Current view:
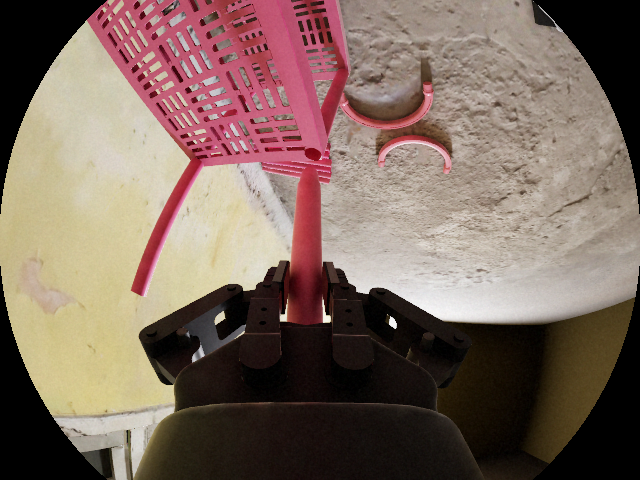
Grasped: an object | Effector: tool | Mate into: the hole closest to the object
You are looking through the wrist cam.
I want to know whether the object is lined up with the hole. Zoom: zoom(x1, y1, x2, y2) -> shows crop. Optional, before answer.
zoom(230, 120, 350, 240)
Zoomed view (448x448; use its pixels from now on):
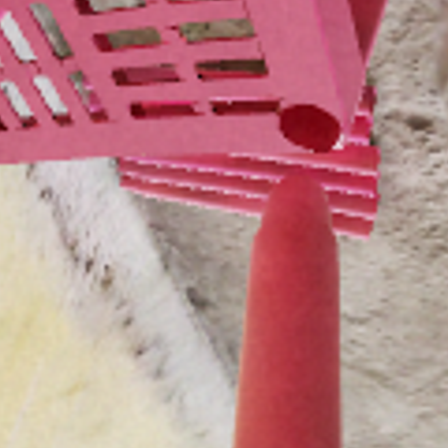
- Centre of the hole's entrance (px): (309, 127)
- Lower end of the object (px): (297, 199)
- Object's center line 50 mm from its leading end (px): (292, 310)
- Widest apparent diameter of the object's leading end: 59 px
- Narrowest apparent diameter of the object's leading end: 48 px
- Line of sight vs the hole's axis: 47°
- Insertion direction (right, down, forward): [0.21, -0.90, 0.38]
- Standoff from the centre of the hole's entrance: 30.8 mm
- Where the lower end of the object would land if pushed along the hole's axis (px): (320, 130)
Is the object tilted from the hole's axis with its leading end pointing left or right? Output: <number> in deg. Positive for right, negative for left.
-8
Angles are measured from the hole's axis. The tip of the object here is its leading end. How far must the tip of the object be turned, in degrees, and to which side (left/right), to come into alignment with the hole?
8 degrees, right
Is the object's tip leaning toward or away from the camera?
It's leaning away from the camera.
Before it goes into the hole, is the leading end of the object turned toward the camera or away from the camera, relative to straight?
away
